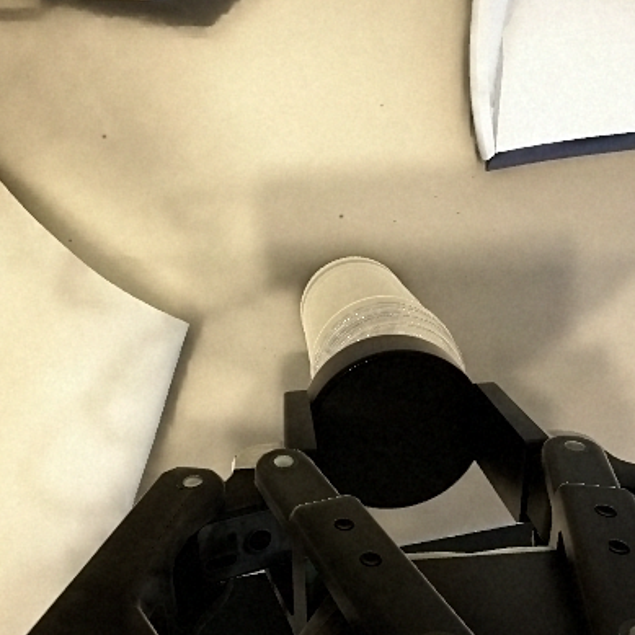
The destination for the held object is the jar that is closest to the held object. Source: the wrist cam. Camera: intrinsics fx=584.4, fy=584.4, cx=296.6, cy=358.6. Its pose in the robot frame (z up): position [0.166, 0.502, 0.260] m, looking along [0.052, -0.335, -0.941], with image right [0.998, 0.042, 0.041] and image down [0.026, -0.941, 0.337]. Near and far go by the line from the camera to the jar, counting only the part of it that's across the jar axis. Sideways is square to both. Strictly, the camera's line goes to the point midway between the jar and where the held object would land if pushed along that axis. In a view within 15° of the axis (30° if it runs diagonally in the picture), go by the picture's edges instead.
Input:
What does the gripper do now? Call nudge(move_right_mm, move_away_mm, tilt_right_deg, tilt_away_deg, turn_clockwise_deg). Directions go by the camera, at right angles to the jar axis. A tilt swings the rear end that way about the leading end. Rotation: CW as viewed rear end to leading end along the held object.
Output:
nudge(5.0, -2.4, 1, -3, 0)
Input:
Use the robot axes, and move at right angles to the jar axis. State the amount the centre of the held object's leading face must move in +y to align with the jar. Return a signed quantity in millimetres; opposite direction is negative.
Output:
4.5
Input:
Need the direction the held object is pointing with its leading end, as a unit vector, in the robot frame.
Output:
[-0.01, 0.05, -1.00]
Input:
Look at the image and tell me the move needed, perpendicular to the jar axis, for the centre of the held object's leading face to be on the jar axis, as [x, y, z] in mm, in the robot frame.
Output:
[3.3, 4.5, 0.0]
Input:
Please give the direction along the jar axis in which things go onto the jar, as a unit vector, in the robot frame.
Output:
[0.00, 0.00, -1.00]
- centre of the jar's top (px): [396, 393]
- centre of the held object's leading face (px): [386, 413]
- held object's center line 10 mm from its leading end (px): [393, 430]
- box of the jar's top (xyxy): [324, 324, 467, 457]
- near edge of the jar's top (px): [367, 331]
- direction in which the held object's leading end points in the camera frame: [-0.05, -0.38, 0.92]
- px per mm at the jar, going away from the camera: 3.0
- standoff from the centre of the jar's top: 4.4 mm
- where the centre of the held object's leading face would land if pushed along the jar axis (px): [384, 407]
